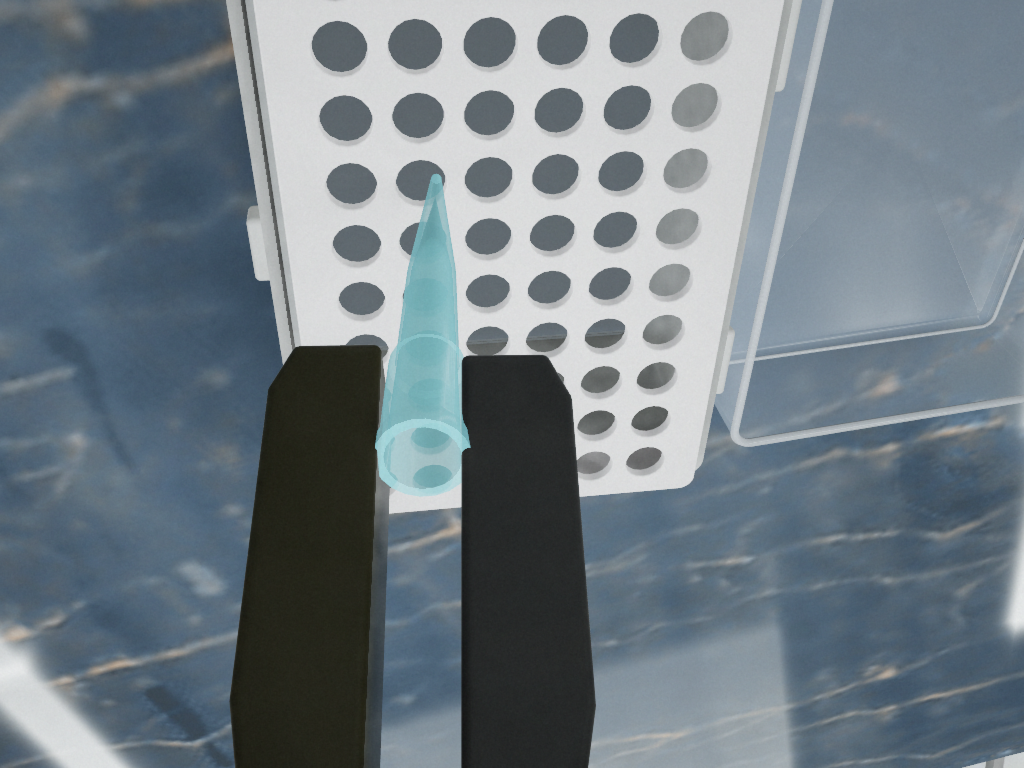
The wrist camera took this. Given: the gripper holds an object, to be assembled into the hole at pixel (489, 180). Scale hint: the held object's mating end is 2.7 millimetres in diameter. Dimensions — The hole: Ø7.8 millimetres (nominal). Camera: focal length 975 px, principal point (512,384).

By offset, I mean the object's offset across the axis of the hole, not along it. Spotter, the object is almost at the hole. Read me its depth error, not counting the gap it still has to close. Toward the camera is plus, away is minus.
+2.5 mm
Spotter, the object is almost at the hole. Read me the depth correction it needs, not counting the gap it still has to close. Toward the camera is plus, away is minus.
-2.5 mm
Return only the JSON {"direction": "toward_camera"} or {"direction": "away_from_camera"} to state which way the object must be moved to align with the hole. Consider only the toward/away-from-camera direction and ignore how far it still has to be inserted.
{"direction": "away_from_camera"}
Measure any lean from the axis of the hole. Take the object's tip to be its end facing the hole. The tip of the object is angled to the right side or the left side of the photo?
It is angled to the right side.
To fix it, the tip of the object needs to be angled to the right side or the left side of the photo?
It needs to be angled to the left side.
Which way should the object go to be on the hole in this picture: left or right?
right
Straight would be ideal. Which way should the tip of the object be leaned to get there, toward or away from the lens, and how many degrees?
Toward the lens, 6°
